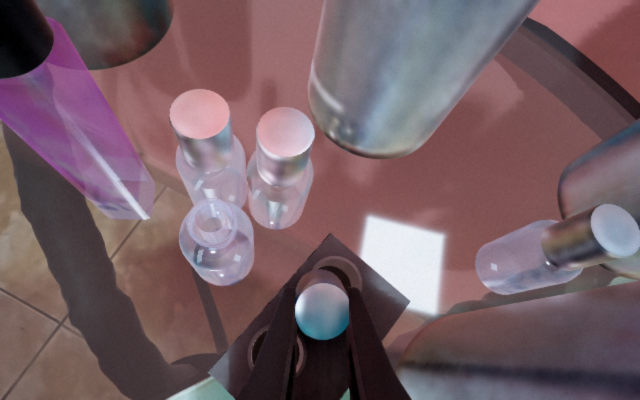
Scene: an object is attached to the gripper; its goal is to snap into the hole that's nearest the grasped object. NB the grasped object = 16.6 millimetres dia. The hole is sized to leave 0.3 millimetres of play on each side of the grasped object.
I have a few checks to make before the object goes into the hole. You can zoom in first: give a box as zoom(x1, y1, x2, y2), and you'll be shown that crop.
zoom(240, 220, 390, 370)
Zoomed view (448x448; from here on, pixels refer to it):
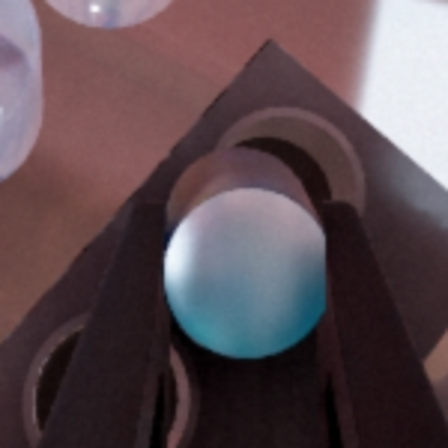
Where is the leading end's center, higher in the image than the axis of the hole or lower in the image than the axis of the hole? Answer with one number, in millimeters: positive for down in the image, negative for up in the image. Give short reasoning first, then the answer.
Leading end at [238, 219], hole at [286, 187]
Gap along the axis ≈ 4.3 mm
Pushed straight in, it lands at [232, 224]
Its miss has a component of 38.1 px down in the image
Scale that way ≈ 8.56 px/mm
Offset = 38.1 / 8.56 = 4.5 mm
Answer: 4.5
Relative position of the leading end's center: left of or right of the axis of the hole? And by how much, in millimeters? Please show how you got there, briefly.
Leading end at [238, 219], hole at [286, 187]
Gap along the axis ≈ 4.3 mm
Pushed straight in, it lands at [232, 224]
Its miss has a component of 53.7 px left
Scale that way ≈ 8.32 px/mm
Offset = 53.7 / 8.32 = 6.5 mm
Answer: 6.5 mm left
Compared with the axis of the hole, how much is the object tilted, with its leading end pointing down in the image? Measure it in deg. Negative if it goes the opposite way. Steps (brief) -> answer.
Leading end at [238, 219]
20 mm back along its center line: [247, 268]
If it were straight, that would be at [268, 193]
The difference has a component of 73.3 px down in the image
At about 10.48 px/mm, that's 73.3 / 10.48 = 7.0 mm
Its tail end leans asin(7.0 / 20) = 20° that way, so its leading end points up in the image
Answer: -20
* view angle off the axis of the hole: 14°
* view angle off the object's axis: 14°
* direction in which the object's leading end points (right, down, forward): [-0.05, 0.00, 1.00]
